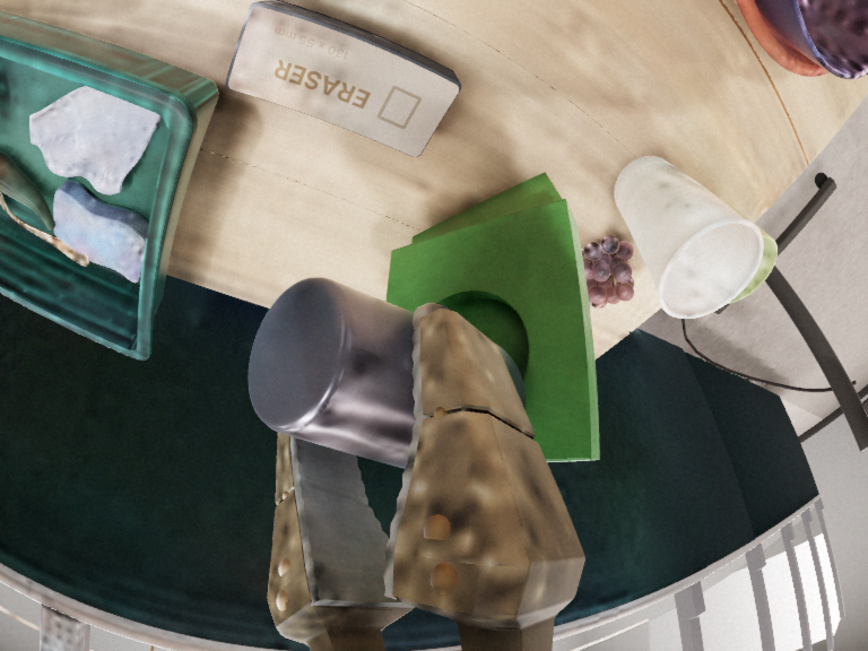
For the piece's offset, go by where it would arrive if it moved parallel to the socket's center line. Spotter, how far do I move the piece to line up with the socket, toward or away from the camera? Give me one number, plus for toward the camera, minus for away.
-10.0 mm
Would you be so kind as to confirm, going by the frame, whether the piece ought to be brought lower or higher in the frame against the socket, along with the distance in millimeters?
Higher, 24.0 mm
